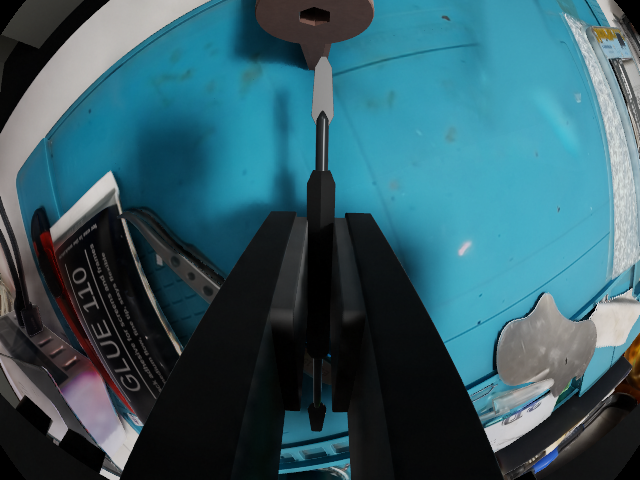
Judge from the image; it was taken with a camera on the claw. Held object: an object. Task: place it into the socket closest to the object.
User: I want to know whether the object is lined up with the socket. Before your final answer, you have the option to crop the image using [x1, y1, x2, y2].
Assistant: [210, 0, 460, 250]
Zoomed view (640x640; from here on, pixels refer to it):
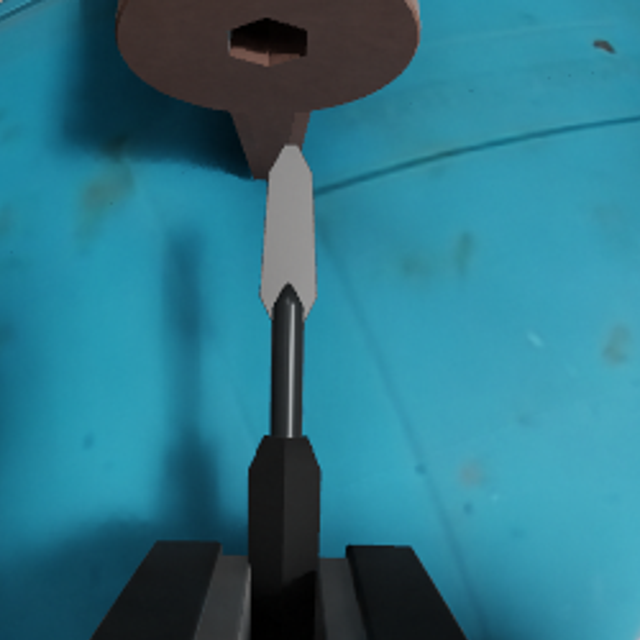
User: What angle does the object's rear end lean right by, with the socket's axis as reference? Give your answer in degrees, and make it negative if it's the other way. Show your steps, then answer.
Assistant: Leading end at [291, 145]
30 mm back along its center line: [285, 458]
If it were straight, that would be at [289, 459]
The difference has a component of 3.1 px left
At about 11.27 px/mm, that's 3.1 / 11.27 = 0.3 mm
Its rear end leans asin(0.3 / 30) = 1° that way, so its leading end points right
So: -1
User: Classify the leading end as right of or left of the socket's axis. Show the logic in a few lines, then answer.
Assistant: Leading end at [291, 145], socket at [267, 43]
Gap along the axis ≈ 12.6 mm
Pushed straight in, it lands at [291, 45]
Its miss has a component of 24.0 px right
Scale that way ≈ 10.35 px/mm
Offset = 24.0 / 10.35 = 2.3 mm
So: Right
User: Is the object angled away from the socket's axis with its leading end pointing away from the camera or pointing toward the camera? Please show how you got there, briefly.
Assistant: If it were straight, the object would be seen about 60° from end-on
It's seen about 69° from end-on
Its rear end leans 69 - 60 = 9° away from the camera, so its leading end points toward the camera
So: Toward
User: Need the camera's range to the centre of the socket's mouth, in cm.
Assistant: 7.3 cm
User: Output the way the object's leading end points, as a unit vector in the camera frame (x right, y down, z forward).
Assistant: [0.02, -0.95, -0.32]
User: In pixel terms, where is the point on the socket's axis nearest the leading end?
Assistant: [265, 143]
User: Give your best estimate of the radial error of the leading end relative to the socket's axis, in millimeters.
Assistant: 2.4 mm
